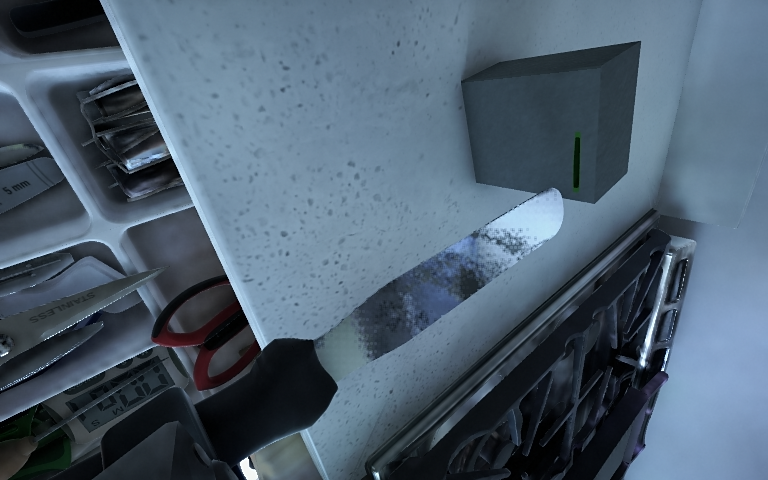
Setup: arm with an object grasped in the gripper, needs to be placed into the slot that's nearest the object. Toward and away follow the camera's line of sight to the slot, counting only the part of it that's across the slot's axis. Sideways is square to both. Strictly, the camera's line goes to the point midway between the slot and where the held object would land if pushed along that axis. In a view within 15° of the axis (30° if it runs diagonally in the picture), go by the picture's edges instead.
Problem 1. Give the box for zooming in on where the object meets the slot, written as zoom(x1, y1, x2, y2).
zoom(400, 60, 680, 340)
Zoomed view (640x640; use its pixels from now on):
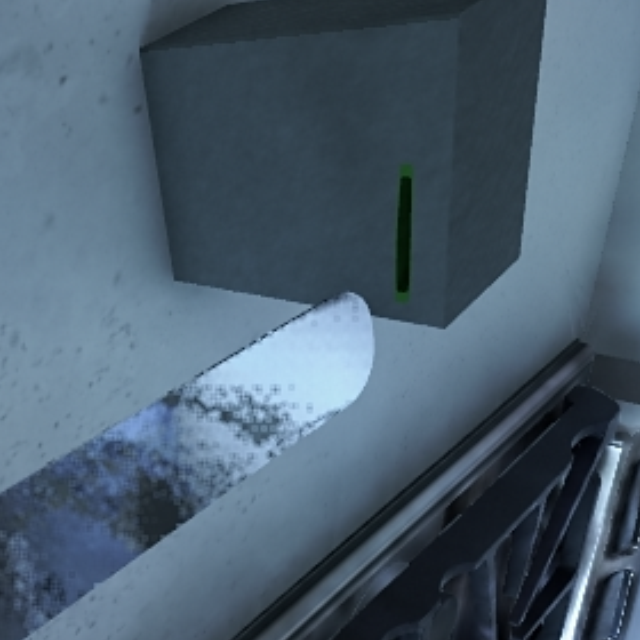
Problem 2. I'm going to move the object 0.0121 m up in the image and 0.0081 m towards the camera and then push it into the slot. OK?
No. Swing the object's back end 6° down in the image, pivoting on its leading end. Then make that move, and push it straight in.
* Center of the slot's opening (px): x=403, y=236
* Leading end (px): x=371, y=332
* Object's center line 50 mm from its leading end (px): x=229, y=426
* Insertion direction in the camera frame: [0.75, -0.52, 0.41]
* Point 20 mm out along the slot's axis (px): x=359, y=273
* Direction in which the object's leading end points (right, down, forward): [0.81, -0.43, 0.39]
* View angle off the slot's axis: 35°
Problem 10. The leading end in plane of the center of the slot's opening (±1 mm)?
No
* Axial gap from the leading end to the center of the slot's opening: 0.0218 m
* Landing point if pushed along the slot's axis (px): x=418, y=290
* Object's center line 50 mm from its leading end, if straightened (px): x=244, y=445
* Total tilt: 6°
